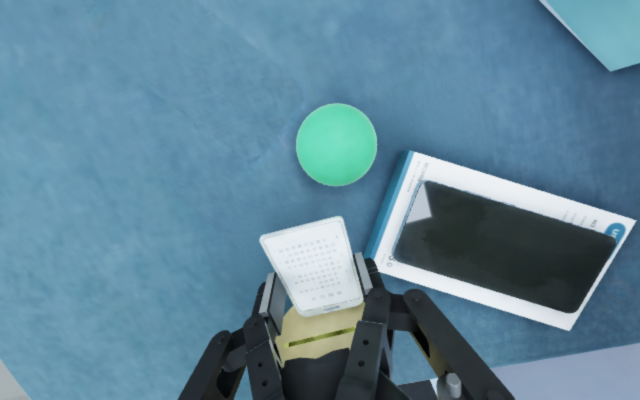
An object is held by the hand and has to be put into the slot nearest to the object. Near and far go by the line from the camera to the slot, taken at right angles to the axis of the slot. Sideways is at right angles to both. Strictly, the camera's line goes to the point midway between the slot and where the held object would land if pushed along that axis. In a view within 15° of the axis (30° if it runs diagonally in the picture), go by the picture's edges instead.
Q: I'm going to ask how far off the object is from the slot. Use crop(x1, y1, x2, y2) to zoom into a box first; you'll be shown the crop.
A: crop(250, 200, 440, 390)
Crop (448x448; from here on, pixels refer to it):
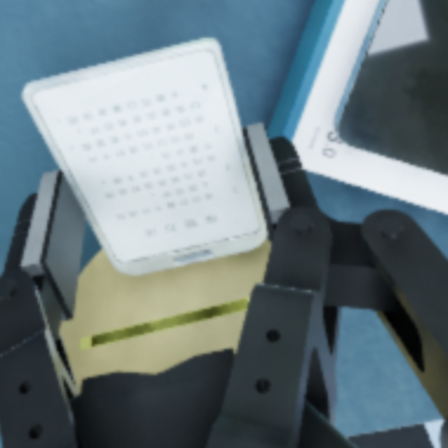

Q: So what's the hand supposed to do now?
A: Tilt the object's back end 3 deg to the left and 3 deg away from the viewer, pivoting on its leading end. Move the object 18 mm to the left and 13 mm toward the viewer. Then slide it straight in.

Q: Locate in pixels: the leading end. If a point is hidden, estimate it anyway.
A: (194, 259)

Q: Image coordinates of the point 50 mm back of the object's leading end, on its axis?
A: (159, 170)

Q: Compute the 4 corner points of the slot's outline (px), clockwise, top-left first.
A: (91, 336), (250, 297), (252, 307), (90, 347)

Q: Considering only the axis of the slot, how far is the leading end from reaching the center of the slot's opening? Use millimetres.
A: 2 mm

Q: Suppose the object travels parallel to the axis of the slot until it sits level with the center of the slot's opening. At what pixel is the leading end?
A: (196, 263)
